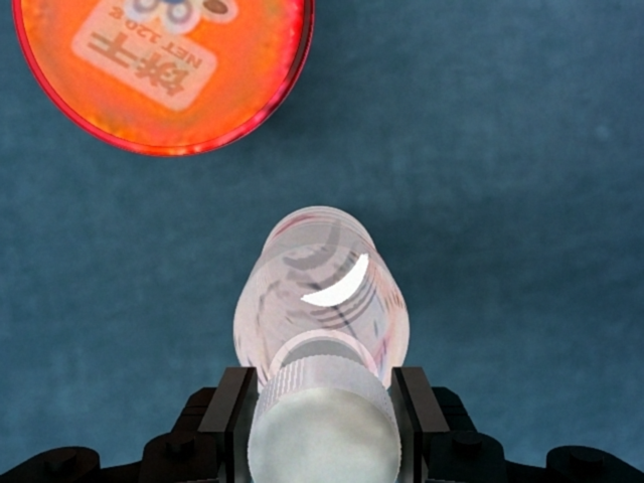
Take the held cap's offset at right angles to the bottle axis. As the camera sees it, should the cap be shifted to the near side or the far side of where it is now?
the far side
